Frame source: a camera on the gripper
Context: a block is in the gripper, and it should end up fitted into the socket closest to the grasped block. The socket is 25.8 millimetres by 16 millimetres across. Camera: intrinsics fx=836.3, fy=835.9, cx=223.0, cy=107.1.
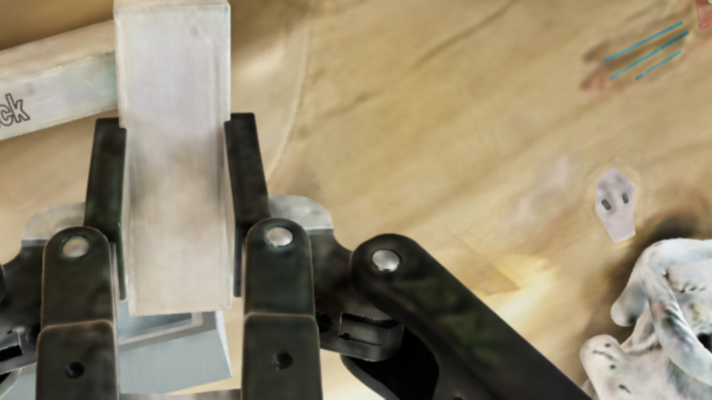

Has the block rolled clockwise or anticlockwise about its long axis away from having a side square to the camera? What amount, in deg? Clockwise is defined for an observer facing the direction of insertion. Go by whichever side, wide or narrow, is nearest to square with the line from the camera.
anticlockwise, 3 deg
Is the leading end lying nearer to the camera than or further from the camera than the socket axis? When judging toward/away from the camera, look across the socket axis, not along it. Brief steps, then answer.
Leading end at (178, 297), socket at (144, 315)
Gap along the axis ≈ 13.2 mm
Pushed straight in, it lands at (191, 337)
Its miss has a component of 37.4 px nearer to the camera
Scale that way ≈ 2.42 px/mm
Offset = 37.4 / 2.42 = 15.5 mm
So: nearer
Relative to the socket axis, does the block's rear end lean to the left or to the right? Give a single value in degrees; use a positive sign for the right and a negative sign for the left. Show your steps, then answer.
Leading end at (178, 297)
50 mm back along its center line: (173, 107)
If it were straight, that would be at (124, 121)
The difference has a component of 51.5 px to the right
At about 4.45 px/mm, that's 51.5 / 4.45 = 11.6 mm
Its rear end leans asin(11.6 / 50) = 13° that way, so its leading end points to the left
So: 13
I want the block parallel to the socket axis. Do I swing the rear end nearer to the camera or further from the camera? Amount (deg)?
nearer, 3 deg
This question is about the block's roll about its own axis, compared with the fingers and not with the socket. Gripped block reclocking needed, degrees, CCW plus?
-3°
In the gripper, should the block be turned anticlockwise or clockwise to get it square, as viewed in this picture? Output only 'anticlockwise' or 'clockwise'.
clockwise
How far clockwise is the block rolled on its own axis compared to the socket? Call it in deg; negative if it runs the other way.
-2
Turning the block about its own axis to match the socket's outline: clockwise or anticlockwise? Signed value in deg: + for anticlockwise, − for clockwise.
-2
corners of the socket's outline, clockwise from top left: (99, 307), (189, 285), (192, 323), (96, 346)
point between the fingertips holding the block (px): (176, 148)
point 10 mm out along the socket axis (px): (134, 285)
